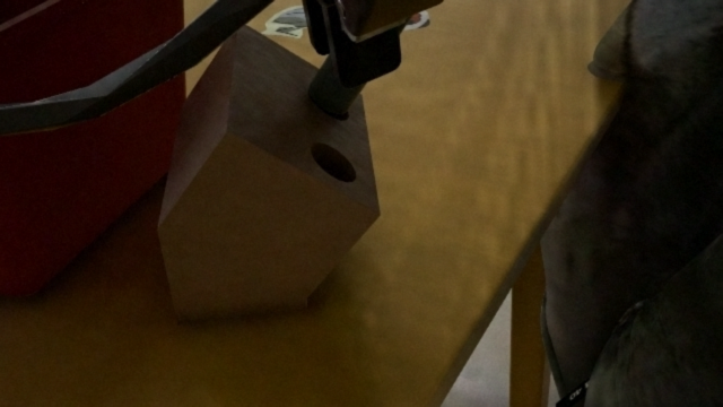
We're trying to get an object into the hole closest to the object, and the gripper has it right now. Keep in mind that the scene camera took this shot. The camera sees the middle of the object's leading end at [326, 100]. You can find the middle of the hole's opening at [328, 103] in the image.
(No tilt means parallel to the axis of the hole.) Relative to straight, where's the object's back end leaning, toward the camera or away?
It's leaning toward the camera.
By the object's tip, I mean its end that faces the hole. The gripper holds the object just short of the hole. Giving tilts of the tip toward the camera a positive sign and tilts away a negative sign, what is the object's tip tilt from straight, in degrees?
-3.6°
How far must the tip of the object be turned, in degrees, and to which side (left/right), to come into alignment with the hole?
3.7 degrees, left
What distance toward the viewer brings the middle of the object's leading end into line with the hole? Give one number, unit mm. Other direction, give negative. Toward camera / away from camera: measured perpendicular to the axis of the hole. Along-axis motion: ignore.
-1.3
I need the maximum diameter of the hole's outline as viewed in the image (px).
50 px
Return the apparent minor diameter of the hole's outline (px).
19 px
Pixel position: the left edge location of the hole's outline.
[308, 87]
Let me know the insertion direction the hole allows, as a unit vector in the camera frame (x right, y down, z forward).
[-0.58, 0.68, 0.44]
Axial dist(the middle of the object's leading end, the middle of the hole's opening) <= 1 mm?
yes
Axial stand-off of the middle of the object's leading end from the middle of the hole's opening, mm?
0.9 mm
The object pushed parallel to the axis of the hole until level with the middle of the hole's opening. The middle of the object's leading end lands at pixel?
[325, 102]
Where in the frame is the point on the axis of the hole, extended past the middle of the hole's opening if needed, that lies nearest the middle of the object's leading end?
[329, 101]
